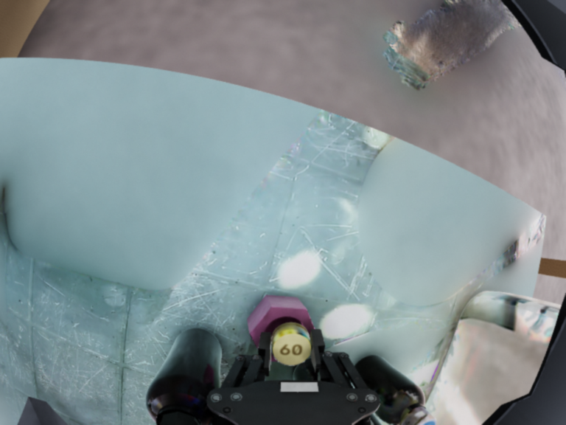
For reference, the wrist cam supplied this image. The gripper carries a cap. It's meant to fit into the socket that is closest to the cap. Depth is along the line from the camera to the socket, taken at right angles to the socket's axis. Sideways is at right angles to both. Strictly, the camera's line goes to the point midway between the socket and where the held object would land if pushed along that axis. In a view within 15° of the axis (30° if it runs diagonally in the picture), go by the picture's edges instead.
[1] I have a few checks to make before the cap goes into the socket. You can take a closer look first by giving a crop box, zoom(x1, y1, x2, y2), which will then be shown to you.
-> zoom(230, 300, 330, 400)
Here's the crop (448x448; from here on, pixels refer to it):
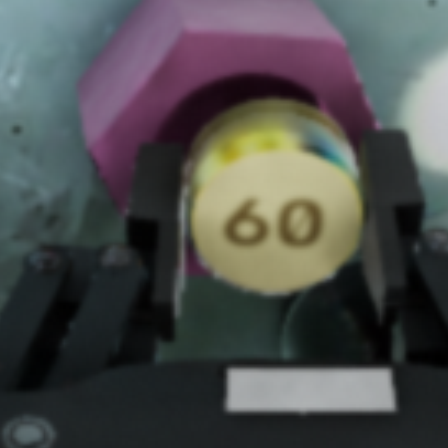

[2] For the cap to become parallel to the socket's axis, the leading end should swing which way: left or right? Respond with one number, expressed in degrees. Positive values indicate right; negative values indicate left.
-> -10

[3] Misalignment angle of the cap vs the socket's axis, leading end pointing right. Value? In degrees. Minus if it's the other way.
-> 10

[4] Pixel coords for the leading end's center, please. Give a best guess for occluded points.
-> (271, 173)

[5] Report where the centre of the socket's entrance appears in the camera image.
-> (246, 162)

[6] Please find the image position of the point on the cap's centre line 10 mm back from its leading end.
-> (273, 201)

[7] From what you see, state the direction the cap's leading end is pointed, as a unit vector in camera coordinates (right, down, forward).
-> [-0.01, -0.01, 1.00]

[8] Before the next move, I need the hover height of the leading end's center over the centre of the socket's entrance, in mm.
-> 5.5

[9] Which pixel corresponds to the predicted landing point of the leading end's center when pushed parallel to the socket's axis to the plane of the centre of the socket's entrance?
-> (264, 160)
